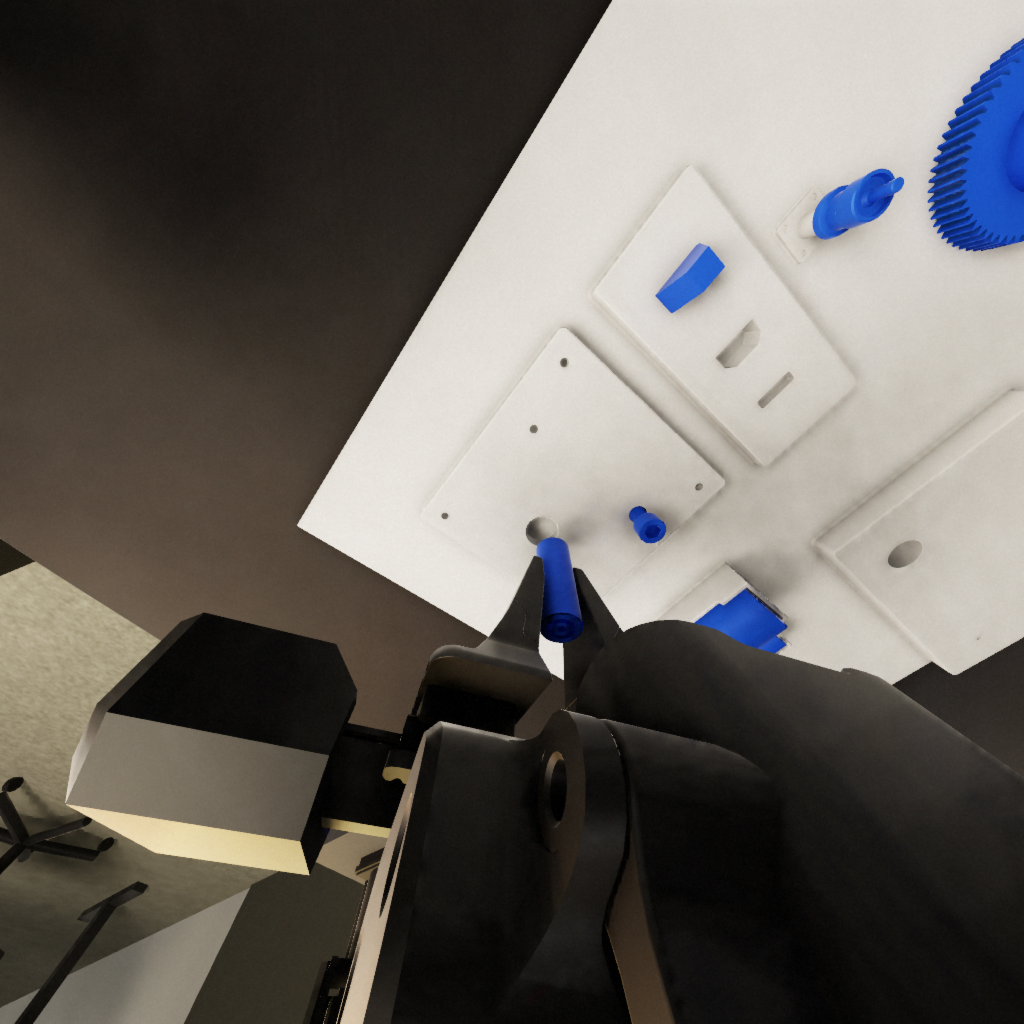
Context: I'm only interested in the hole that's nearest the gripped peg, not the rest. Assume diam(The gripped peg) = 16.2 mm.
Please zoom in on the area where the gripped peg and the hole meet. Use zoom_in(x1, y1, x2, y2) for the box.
zoom_in(470, 470, 650, 650)
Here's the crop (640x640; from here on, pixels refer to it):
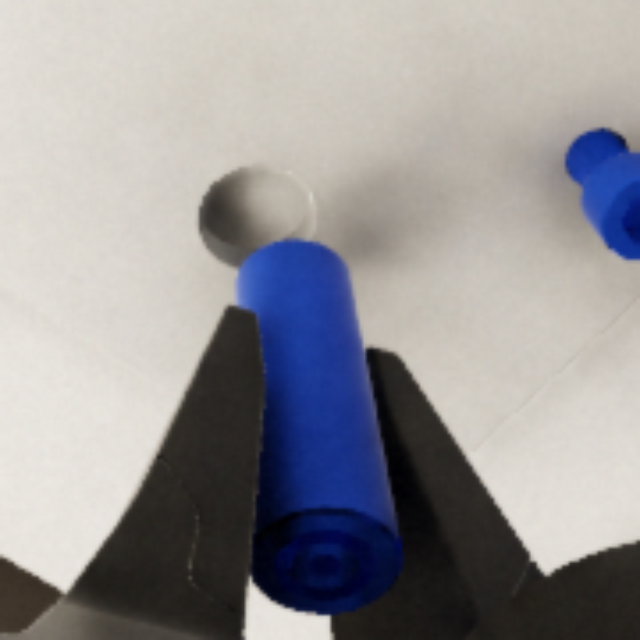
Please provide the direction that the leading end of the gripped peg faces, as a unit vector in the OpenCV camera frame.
[0.04, -0.50, 0.86]
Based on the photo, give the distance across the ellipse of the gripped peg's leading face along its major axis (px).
116 px
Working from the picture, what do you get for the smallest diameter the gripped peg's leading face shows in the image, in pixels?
93 px
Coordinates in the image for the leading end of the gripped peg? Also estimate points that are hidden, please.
(292, 285)
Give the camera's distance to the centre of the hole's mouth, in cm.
17.5 cm
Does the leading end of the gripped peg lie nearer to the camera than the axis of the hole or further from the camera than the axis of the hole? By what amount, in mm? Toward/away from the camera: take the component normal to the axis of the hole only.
Further, 5.5 mm
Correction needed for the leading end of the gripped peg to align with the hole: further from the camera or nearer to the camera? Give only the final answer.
Nearer
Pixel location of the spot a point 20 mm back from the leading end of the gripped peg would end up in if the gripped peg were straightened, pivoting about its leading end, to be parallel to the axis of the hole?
(313, 367)
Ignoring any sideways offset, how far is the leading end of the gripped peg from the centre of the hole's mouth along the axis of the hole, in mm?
11.2 mm
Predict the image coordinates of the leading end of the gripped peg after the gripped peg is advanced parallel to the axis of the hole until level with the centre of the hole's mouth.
(282, 247)
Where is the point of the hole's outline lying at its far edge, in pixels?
(270, 269)
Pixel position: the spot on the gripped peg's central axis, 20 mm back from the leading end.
(303, 381)
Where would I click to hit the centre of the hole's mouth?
(257, 219)
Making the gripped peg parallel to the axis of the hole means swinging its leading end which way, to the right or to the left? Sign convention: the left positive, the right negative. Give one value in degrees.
+5
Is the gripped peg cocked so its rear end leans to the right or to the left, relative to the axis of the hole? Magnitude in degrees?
Left, 5°
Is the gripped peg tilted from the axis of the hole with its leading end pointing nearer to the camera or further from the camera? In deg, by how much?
Nearer, 5°
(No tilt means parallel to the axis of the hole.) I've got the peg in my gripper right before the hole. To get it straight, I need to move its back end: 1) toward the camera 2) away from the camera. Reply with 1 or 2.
1
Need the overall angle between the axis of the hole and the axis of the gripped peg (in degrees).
7°
